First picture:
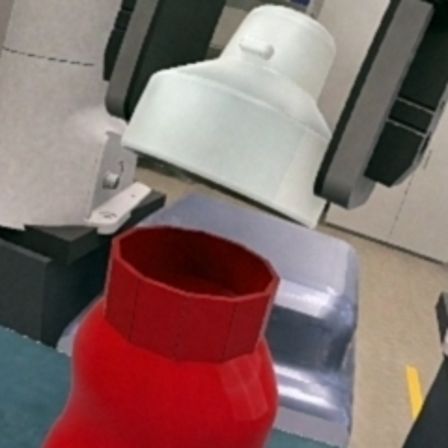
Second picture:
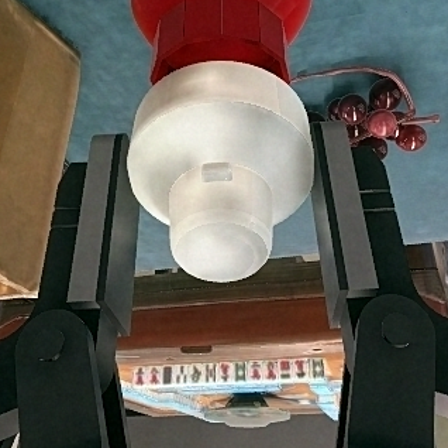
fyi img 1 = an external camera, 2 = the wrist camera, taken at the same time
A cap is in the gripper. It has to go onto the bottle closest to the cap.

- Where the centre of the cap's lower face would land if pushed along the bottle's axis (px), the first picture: (197, 259)
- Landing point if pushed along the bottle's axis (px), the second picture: (221, 81)
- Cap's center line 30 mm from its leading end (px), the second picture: (221, 230)
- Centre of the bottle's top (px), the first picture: (196, 258)

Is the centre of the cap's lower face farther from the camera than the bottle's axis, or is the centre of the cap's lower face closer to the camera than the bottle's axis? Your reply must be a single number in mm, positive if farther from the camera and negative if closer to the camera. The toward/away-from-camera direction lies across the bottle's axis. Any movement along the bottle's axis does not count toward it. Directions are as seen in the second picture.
0.0
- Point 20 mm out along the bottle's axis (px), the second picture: (219, 149)
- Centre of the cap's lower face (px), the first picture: (216, 187)
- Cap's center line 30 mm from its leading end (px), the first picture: (282, 51)

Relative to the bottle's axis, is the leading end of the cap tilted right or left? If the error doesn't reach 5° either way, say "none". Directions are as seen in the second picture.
none

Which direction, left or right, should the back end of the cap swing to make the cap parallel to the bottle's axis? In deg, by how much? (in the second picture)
0°
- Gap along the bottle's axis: 15.3 mm
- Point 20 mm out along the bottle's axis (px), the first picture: (221, 163)
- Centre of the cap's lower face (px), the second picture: (221, 132)
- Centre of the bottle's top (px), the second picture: (219, 81)

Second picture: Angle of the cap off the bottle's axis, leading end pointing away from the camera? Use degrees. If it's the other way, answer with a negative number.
18

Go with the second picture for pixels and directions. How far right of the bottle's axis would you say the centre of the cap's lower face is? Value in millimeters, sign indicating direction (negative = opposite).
0.4

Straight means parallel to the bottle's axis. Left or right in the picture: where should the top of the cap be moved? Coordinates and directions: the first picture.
Left
